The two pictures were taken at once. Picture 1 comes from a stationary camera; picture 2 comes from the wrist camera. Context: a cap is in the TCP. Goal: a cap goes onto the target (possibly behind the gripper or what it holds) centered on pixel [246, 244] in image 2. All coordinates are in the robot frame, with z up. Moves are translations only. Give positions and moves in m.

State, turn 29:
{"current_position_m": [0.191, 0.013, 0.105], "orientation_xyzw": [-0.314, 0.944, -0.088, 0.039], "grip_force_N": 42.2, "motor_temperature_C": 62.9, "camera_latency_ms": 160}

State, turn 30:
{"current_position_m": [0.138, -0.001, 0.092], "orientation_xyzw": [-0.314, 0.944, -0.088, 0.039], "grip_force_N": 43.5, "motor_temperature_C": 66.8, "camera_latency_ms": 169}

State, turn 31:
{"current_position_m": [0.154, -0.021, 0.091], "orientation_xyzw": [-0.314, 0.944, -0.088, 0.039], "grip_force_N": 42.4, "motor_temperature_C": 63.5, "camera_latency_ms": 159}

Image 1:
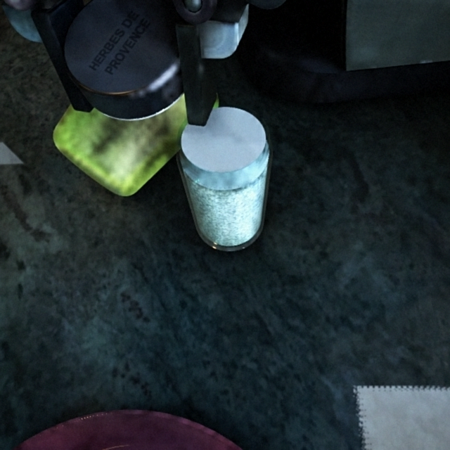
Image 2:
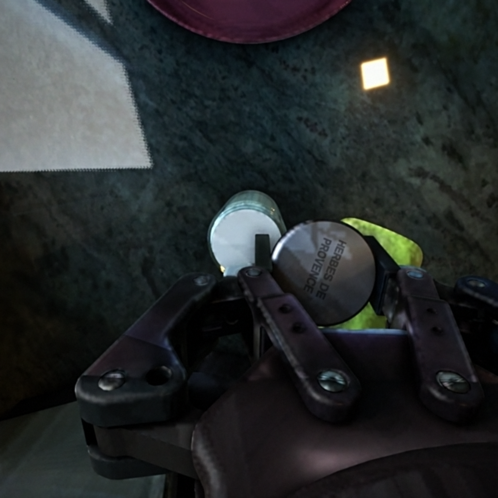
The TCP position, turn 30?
[0.138, -0.001, 0.092]
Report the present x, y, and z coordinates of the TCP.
[0.154, -0.021, 0.091]
